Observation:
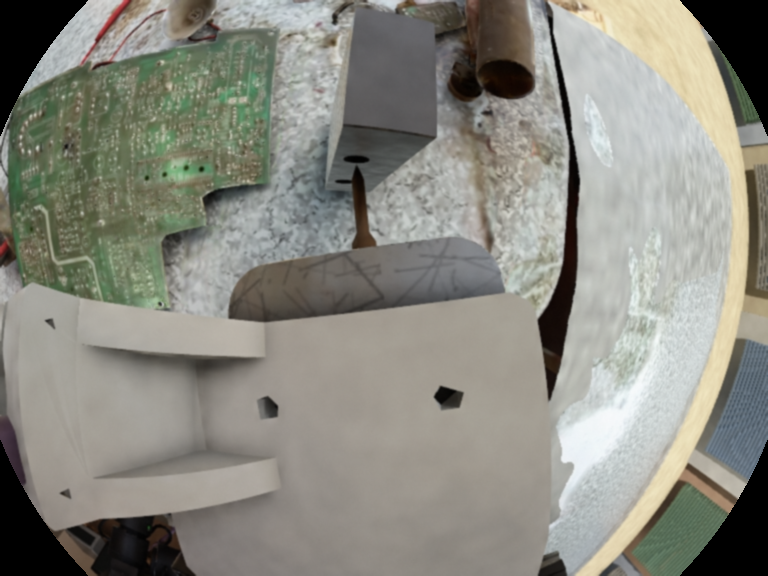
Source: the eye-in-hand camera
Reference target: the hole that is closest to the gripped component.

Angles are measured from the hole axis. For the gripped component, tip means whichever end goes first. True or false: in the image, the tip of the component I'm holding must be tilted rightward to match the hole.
True
